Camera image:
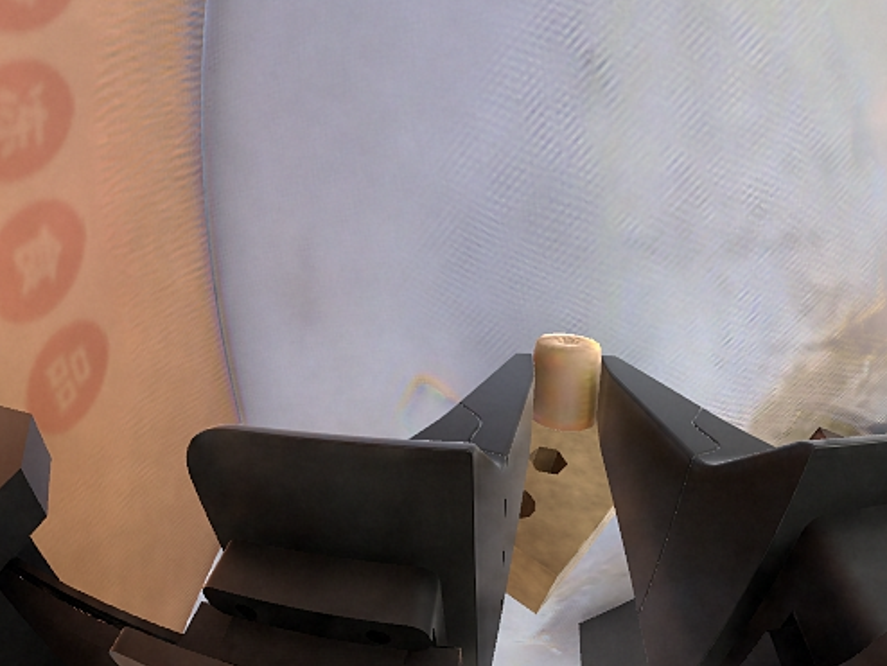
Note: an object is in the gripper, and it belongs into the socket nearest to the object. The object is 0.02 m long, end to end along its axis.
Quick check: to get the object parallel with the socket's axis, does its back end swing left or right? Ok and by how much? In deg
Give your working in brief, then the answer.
Leading end at (561, 418)
10 mm back along its center line: (565, 380)
If it were straight, that would be at (573, 385)
The difference has a component of 8.8 px left
At about 4.42 px/mm, that's 8.8 / 4.42 = 2.0 mm
Its back end leans asin(2.0 / 10) = 12° that way, so its leading end points right
Final answer: right, 12 degrees

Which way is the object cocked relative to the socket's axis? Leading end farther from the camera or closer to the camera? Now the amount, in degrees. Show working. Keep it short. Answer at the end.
Leading end at (561, 418)
10 mm back along its center line: (565, 380)
If it were straight, that would be at (573, 385)
The difference has a component of 3.1 px farther from the camera
At about 2.48 px/mm, that's 3.1 / 2.48 = 1.2 mm
Its back end leans asin(1.2 / 10) = 7° that way, so its leading end points closer to the camera
Final answer: closer, 7 degrees

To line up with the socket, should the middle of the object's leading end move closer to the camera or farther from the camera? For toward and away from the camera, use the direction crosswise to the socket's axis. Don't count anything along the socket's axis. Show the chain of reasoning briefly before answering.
Leading end at (561, 418), socket at (506, 498)
Gap along the axis ≈ 35.1 mm
Pushed straight in, it lands at (529, 509)
Its miss has a component of 3.8 px closer to the camera
Scale that way ≈ 2.64 px/mm
Offset = 3.8 / 2.64 = 1.4 mm
Final answer: farther

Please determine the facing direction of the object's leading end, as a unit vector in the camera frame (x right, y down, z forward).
[-0.01, 0.93, 0.36]

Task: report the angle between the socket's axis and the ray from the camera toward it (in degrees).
41 degrees
